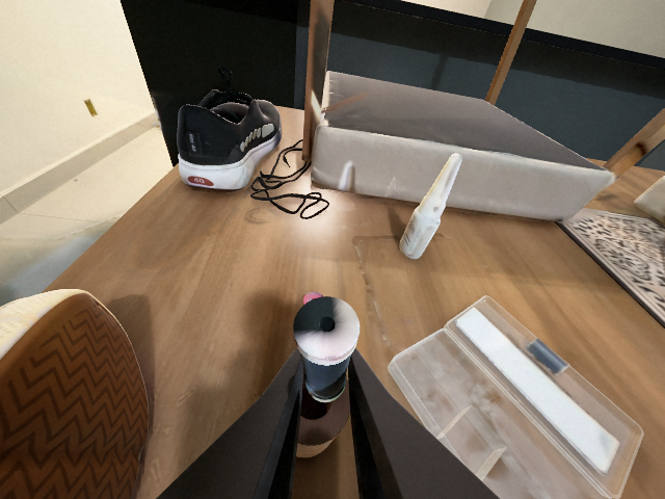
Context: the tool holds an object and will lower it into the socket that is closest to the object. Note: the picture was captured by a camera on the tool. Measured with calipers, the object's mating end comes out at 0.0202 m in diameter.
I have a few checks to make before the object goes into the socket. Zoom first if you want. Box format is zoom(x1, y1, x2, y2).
zoom(220, 270, 390, 440)
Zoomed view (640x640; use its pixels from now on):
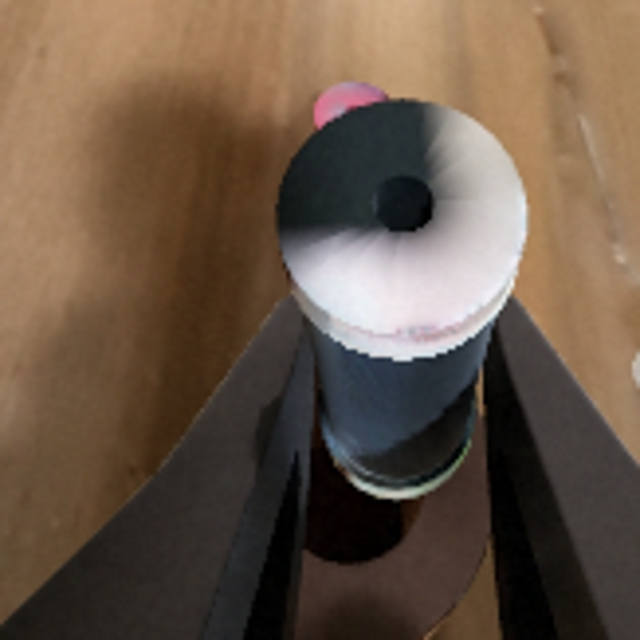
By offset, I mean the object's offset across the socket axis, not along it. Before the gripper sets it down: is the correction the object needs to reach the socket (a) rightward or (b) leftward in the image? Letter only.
b
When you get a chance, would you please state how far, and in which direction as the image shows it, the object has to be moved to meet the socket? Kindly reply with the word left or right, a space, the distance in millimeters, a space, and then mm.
left 3 mm
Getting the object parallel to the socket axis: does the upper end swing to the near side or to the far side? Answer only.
Far side
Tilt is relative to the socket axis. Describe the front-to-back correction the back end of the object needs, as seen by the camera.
Leaning away from the camera
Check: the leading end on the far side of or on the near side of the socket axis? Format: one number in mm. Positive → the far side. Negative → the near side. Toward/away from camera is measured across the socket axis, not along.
+4
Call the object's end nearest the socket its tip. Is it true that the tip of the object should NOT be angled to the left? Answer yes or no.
no
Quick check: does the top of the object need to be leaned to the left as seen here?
No.
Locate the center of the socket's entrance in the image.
(350, 471)
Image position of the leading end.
(398, 411)
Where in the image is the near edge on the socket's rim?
(320, 558)
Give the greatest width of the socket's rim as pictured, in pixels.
174 px
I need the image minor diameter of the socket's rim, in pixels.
153 px
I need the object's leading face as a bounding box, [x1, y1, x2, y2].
[321, 331, 473, 500]
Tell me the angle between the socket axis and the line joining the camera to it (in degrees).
16°
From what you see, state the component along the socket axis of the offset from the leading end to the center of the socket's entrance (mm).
16 mm
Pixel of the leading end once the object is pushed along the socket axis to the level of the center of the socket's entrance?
(384, 448)
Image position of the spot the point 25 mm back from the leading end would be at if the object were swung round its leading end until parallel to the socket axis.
(426, 335)
